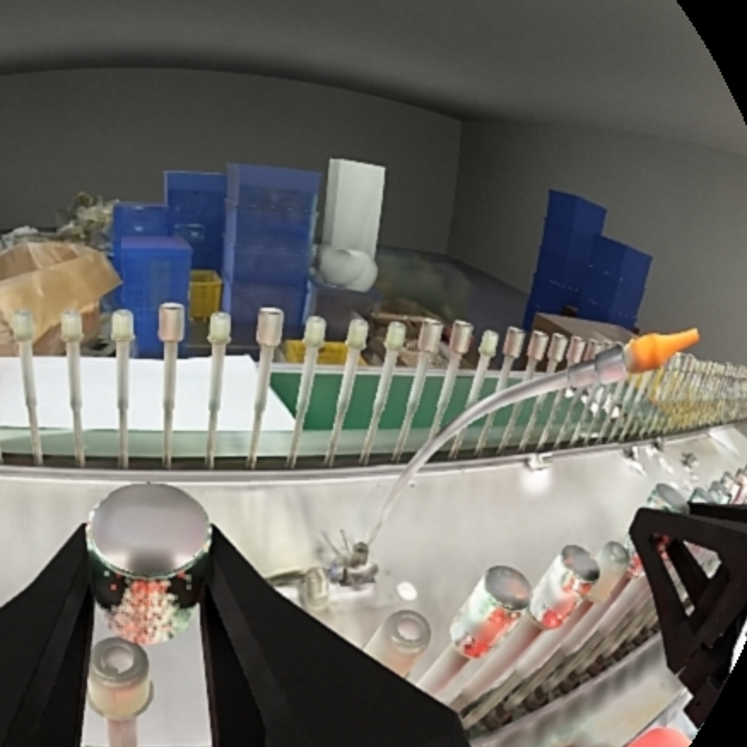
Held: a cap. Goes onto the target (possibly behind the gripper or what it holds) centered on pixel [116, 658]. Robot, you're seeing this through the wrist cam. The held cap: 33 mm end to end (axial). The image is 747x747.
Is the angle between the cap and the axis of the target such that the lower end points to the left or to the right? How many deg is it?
1 deg right

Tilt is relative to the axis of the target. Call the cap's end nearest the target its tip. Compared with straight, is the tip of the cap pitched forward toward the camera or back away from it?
The tip is pitched back away from the camera.

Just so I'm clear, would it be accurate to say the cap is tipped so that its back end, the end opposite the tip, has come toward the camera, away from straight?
Yes
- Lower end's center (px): [146, 599]
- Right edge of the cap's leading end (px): [196, 597]
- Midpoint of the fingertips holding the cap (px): [147, 542]
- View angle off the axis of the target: 27 deg
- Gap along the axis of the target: 35 mm
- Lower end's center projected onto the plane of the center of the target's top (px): [144, 659]
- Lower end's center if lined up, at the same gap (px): [113, 597]
